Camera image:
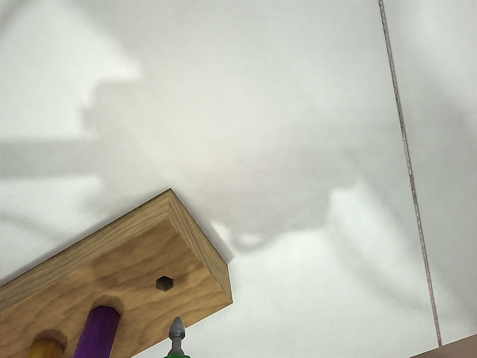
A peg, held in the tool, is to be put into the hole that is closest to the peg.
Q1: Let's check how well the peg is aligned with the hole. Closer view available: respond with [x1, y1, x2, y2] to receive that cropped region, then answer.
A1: [50, 168, 240, 358]
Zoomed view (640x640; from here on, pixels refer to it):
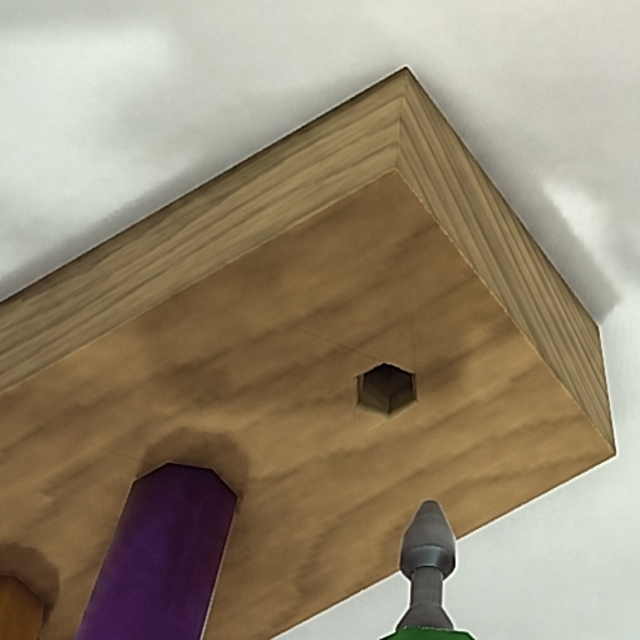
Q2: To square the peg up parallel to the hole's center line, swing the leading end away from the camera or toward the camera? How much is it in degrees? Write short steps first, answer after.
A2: If it were straight, the peg would be seen about 43° from end-on
It's seen about 49° from end-on
Its tail end leans 49 - 43 = 6° away from the camera, so its leading end points toward the camera
Answer: away, 6°
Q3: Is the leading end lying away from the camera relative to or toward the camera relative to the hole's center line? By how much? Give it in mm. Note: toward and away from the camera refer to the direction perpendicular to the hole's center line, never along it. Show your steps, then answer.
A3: Leading end at (430, 504), hole at (385, 390)
Gap along the axis ≈ 26.1 mm
Pushed straight in, it lands at (437, 324)
Its miss has a component of 67.8 px toward the camera
Scale that way ≈ 7.82 px/mm
Offset = 67.8 / 7.82 = 8.7 mm
Answer: toward, 8.7 mm
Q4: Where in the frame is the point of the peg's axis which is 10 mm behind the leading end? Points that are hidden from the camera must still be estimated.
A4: (425, 604)
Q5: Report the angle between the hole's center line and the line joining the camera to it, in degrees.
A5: 38°
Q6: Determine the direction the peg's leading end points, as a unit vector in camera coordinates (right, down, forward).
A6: [-0.10, -0.50, 0.86]
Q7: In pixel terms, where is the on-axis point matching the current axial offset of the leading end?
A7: (368, 580)
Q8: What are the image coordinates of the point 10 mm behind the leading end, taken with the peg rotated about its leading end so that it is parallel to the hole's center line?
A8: (426, 595)
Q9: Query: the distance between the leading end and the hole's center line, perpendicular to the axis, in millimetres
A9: 10.0 mm
